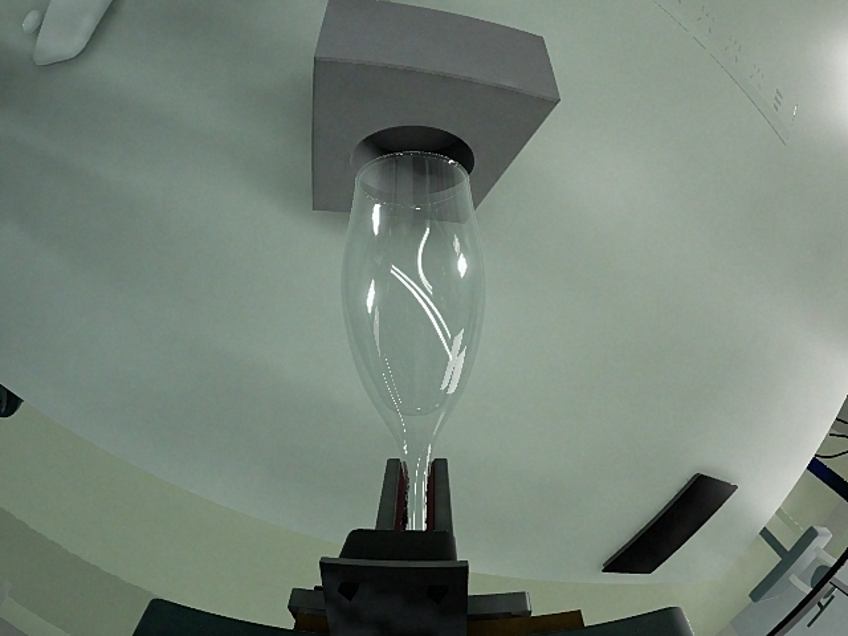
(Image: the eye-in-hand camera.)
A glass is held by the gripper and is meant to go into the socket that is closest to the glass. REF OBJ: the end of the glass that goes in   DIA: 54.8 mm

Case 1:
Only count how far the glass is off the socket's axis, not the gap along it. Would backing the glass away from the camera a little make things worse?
No
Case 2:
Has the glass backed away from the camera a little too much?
No
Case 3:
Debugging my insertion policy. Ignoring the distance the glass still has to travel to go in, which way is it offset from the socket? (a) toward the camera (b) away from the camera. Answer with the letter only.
a
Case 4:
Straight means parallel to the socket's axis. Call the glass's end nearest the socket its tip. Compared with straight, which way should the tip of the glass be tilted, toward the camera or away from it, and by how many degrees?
Away from the camera, 2.7°
